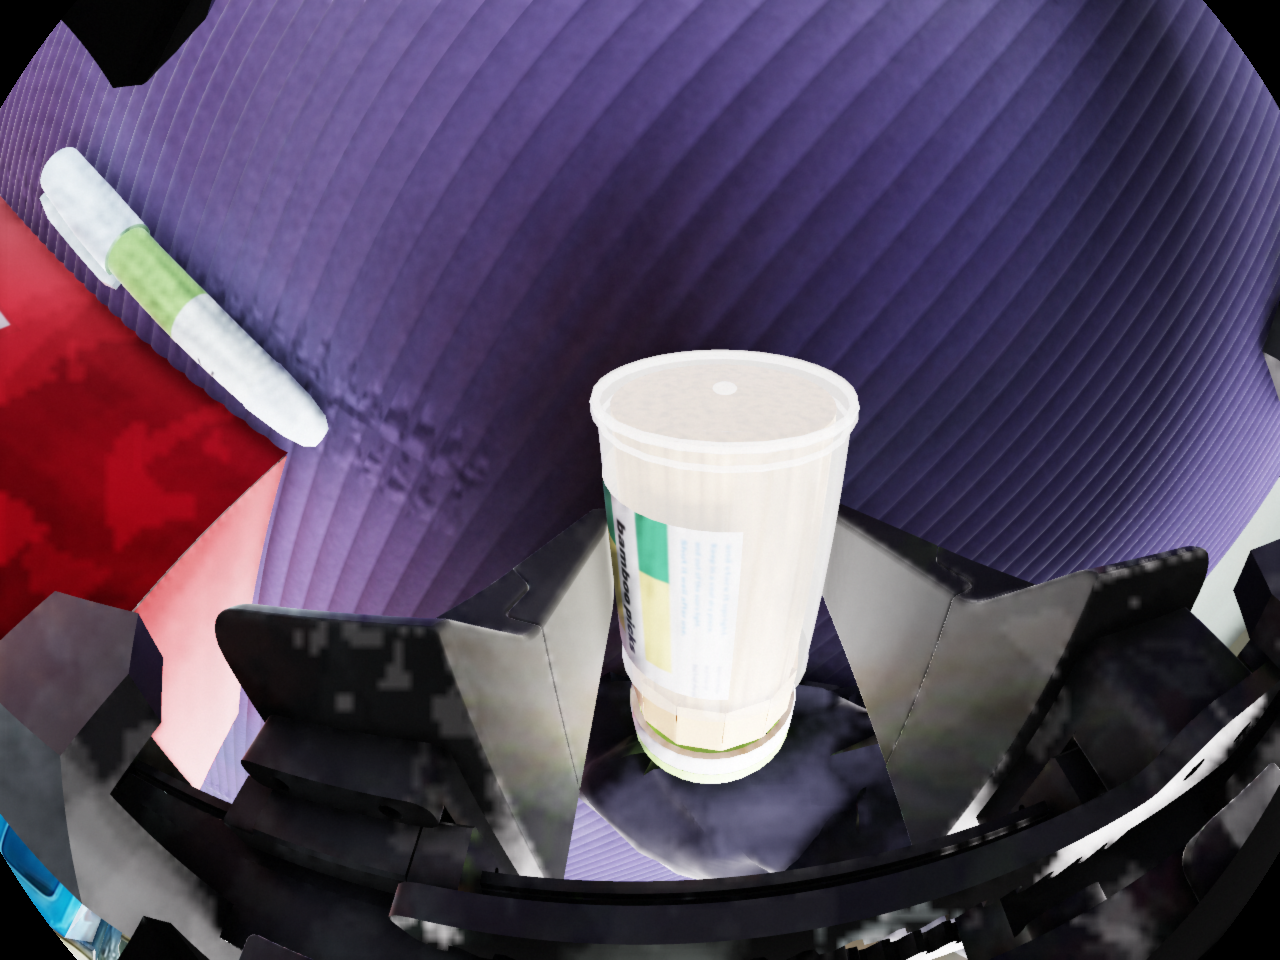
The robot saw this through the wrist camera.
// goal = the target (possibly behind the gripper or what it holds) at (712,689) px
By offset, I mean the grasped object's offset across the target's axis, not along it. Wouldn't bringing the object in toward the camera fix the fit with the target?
No
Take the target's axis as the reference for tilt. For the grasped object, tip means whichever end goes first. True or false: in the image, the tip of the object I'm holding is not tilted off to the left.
False
